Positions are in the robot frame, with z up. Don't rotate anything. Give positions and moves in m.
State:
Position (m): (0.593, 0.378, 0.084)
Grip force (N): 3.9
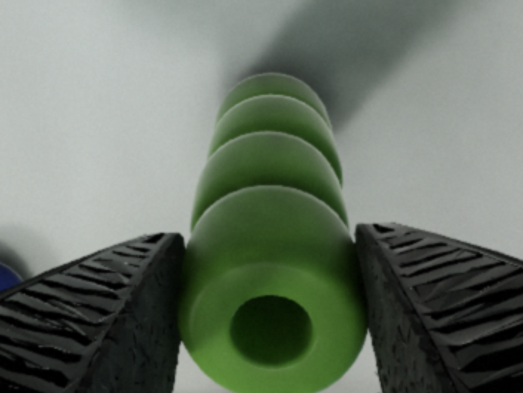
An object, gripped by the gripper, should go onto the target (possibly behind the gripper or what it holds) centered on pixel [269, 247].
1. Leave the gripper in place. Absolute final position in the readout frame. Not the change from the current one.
(0.593, 0.378, 0.084)
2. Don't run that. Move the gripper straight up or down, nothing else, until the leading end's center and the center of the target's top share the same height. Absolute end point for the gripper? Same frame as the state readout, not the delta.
(0.593, 0.378, 0.082)
